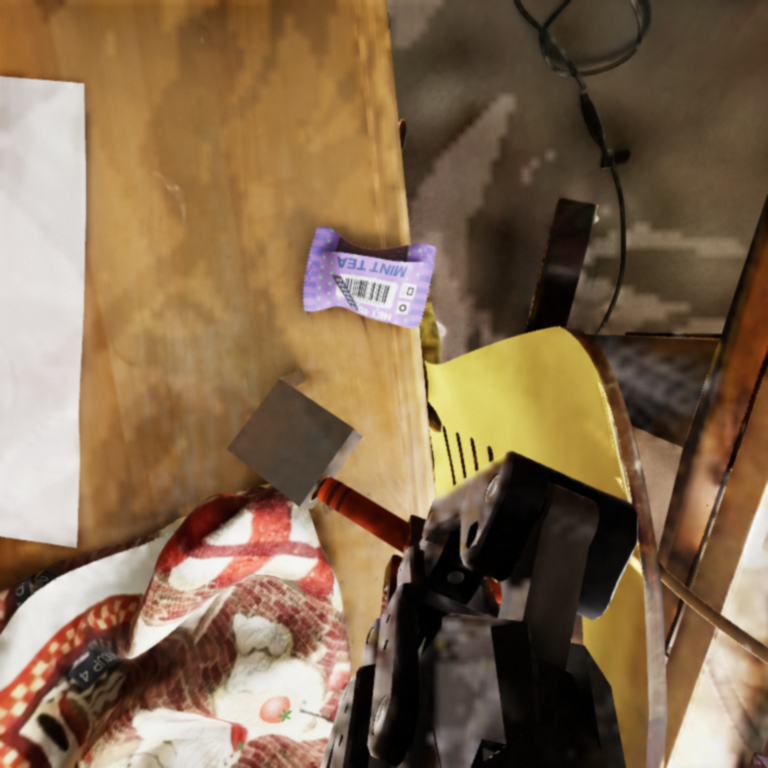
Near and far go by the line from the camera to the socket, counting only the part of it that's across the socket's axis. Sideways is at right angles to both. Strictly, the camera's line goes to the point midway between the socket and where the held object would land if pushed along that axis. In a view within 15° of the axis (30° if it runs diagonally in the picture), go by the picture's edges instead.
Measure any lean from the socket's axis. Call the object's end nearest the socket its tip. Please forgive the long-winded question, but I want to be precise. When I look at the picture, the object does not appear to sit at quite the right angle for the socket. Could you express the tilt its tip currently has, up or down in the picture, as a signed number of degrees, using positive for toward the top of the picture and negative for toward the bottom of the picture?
-5°
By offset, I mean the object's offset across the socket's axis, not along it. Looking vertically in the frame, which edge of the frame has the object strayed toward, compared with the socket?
The top edge
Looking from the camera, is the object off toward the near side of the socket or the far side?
Near side
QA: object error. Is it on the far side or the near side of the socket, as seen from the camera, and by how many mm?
Near side, 5.3 mm
